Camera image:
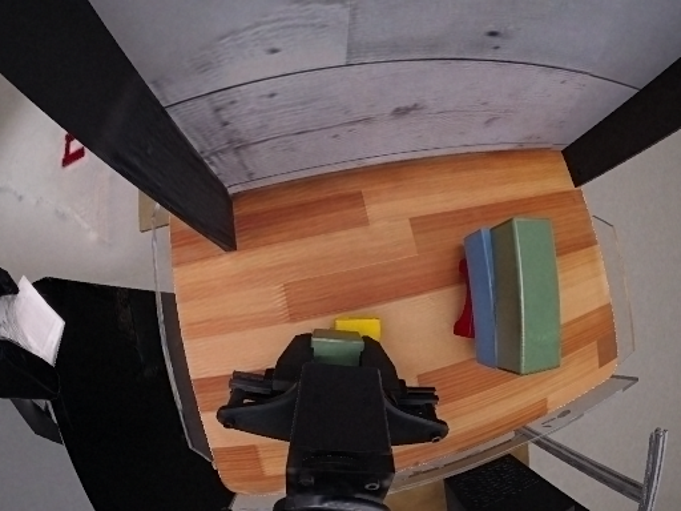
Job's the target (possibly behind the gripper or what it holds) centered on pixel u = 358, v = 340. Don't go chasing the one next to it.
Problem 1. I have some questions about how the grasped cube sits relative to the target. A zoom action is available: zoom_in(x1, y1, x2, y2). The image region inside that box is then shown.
zoom_in(290, 250, 440, 400)
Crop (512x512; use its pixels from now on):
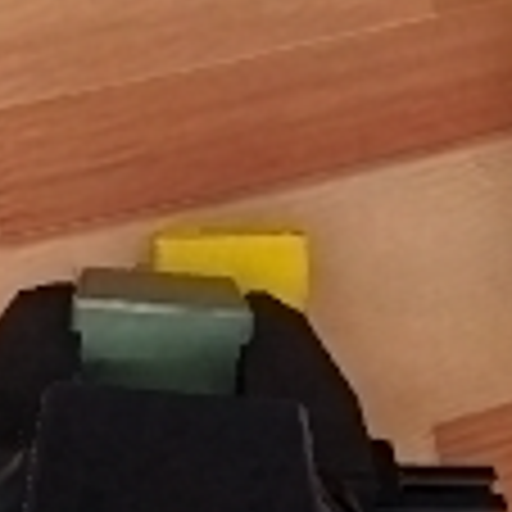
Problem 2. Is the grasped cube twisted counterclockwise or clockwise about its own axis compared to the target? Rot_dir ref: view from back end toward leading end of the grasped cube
clockwise
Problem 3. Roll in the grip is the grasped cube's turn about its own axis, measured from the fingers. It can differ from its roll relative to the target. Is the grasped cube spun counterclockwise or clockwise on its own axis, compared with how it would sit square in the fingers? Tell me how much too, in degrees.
1° counterclockwise
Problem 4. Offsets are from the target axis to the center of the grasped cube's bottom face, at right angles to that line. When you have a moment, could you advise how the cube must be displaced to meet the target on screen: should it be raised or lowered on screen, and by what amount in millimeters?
Raised, 6.7 mm
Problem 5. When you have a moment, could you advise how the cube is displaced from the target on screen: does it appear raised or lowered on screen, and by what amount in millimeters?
Lowered, 6.7 mm
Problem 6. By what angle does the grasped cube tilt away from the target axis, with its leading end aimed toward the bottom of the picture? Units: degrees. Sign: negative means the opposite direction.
-6
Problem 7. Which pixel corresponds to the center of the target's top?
(233, 307)
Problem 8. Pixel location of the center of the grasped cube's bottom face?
(153, 347)
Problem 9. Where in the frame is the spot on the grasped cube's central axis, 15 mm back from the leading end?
(154, 369)
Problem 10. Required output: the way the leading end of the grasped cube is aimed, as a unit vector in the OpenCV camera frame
[-0.03, 0.06, 1.00]
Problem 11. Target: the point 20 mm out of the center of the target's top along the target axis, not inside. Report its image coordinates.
(242, 318)
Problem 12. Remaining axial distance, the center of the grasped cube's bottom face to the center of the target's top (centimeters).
Hard to tell when looking along the axis: about 0.00 to 1.10 cm. A side view would settle it.
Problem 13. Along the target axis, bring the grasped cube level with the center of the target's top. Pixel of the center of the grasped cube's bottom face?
(152, 342)
